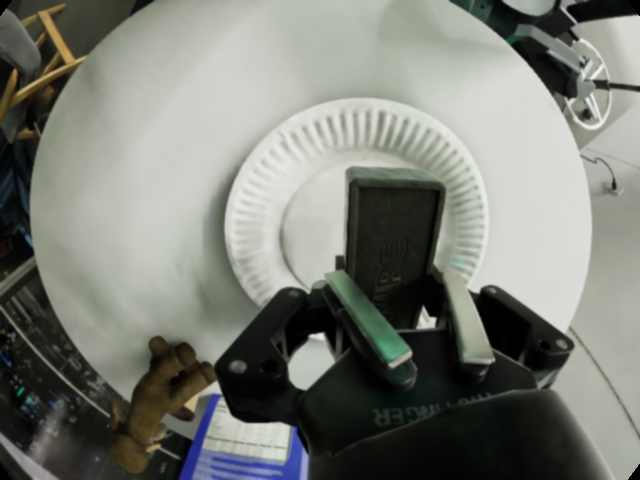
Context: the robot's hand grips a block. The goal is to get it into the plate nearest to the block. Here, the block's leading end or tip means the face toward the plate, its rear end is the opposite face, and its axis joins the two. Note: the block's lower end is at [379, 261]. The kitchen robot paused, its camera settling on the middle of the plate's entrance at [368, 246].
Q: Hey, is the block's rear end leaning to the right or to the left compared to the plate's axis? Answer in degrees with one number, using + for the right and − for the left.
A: 0.1
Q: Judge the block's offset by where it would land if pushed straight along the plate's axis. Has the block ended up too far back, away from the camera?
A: No
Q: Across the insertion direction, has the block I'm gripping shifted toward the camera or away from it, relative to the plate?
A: It has shifted toward the camera.
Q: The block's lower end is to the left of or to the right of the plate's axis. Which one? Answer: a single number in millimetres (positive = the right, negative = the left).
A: 4
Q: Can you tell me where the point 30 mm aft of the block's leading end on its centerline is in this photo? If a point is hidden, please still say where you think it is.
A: [387, 289]
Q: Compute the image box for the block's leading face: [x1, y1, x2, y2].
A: [339, 165, 428, 329]
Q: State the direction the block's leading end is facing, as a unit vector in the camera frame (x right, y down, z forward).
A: [0.04, -0.45, 0.89]
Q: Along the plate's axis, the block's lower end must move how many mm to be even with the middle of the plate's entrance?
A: 41 mm
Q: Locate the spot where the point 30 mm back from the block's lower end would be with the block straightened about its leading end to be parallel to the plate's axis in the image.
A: [387, 289]
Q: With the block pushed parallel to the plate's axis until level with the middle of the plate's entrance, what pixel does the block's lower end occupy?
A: [371, 234]
